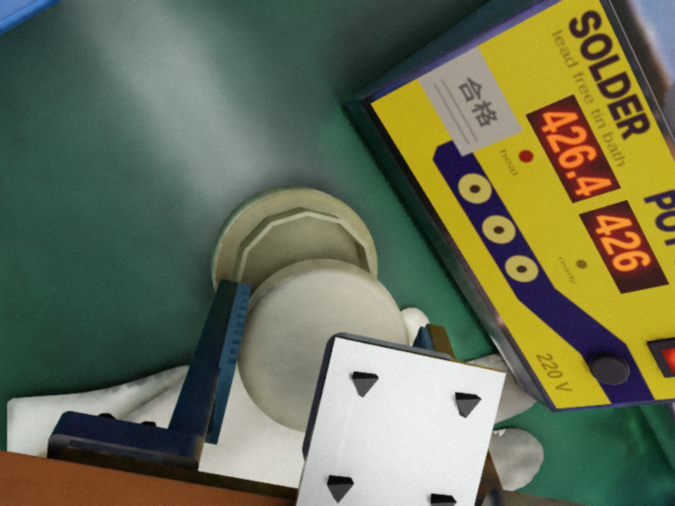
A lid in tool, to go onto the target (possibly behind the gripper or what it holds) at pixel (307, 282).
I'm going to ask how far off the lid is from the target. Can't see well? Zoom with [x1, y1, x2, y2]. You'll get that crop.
[150, 100, 510, 460]
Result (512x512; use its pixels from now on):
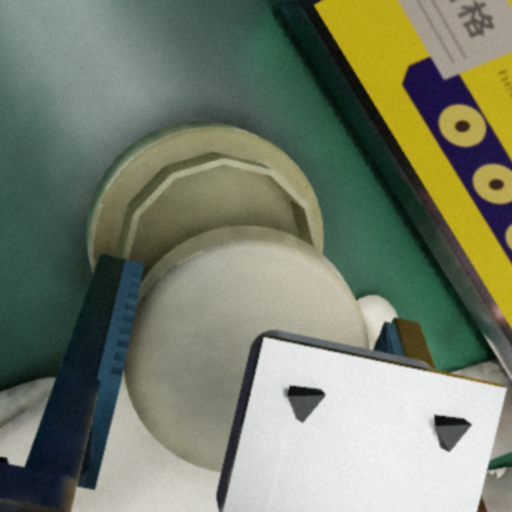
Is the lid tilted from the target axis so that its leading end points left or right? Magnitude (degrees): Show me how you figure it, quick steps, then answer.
Leading end at (242, 338)
10 mm back along its center line: (246, 353)
If it were straight, that would be at (253, 352)
The difference has a component of 6.6 px left
At about 4.57 px/mm, that's 6.6 / 4.57 = 1.4 mm
Its tail end leans asin(1.4 / 10) = 8° that way, so its leading end points right
Answer: 8° right
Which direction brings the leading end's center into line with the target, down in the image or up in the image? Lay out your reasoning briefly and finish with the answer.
Leading end at (242, 338), target at (224, 259)
Gap along the axis ≈ 6.1 mm
Pushed straight on, it lands at (236, 330)
Its miss has a component of 71.5 px down in the image
Scale that way ≈ 4.21 px/mm
Offset = 71.5 / 4.21 = 17.0 mm
Answer: up
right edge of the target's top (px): (321, 254)
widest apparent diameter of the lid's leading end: 234 px
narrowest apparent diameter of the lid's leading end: 220 px
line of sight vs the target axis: 18°
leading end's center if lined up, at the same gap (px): (229, 265)
